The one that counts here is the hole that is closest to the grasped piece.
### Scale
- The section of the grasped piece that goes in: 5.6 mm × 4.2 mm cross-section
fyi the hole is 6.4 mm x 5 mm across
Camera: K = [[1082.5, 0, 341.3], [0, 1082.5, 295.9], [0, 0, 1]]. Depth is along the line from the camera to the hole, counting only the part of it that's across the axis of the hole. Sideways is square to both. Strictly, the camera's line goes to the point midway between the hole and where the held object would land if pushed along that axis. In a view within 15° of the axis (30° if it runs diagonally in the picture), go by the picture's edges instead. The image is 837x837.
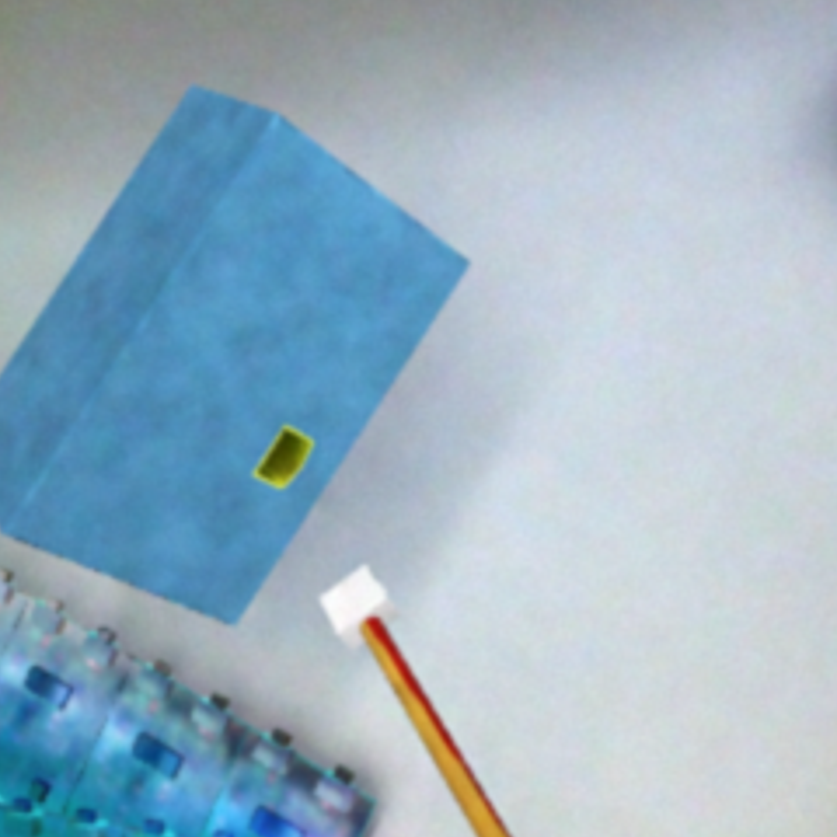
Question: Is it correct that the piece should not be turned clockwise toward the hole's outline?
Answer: Yes
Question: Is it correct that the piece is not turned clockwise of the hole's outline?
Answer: No
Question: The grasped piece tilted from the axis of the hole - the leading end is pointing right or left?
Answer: Right
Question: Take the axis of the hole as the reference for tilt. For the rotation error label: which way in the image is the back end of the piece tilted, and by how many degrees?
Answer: Left, 9°
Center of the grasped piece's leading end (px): (349, 589)
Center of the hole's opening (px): (285, 458)
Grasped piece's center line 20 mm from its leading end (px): (434, 739)
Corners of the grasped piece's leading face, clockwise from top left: (317, 596), (364, 562), (380, 582), (335, 616)
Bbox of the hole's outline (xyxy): [257, 429, 308, 484]
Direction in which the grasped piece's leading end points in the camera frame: [-0.35, -0.39, 0.85]
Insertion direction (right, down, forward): [-0.47, -0.28, 0.83]
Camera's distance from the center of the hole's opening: 13.5 cm
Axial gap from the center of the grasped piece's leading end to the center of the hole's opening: 28 mm
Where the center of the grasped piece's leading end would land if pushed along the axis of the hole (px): (237, 470)
